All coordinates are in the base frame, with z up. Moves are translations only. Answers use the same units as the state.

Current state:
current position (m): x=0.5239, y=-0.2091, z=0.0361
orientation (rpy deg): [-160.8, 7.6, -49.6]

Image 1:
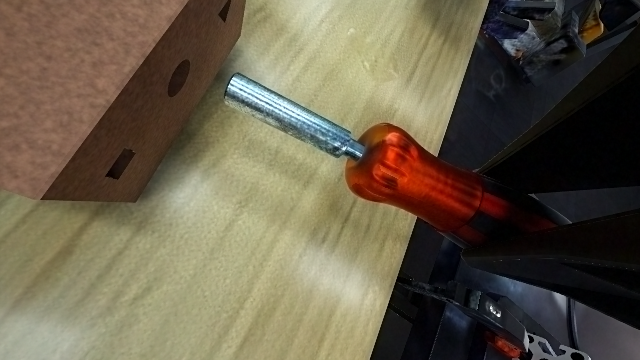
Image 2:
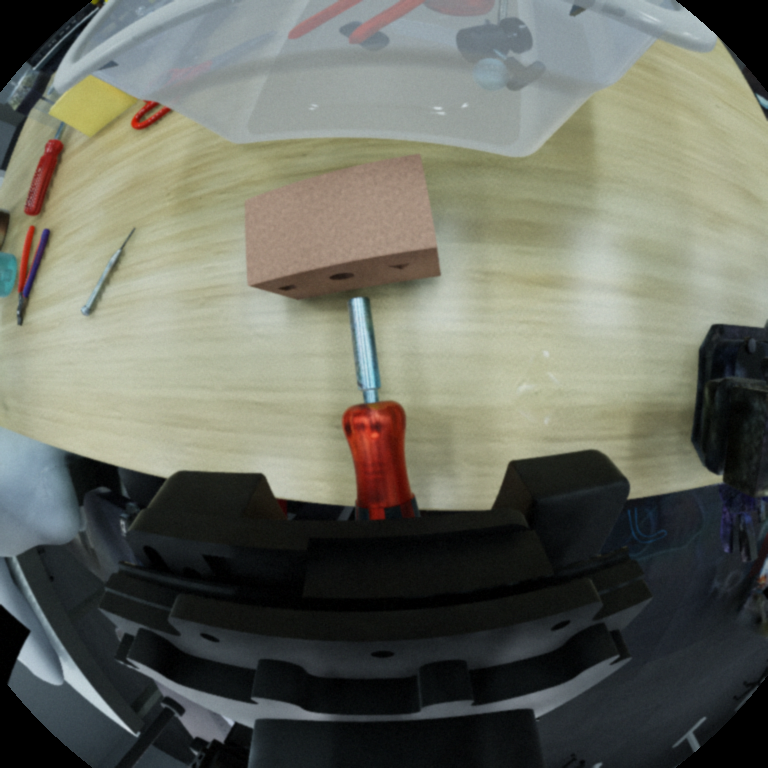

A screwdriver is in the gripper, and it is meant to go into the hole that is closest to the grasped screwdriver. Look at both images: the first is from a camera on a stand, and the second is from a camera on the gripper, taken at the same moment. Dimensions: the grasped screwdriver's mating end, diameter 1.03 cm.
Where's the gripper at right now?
x=0.5239, y=-0.2091, z=0.0361
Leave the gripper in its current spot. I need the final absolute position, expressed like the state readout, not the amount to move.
x=0.5239, y=-0.2091, z=0.0361
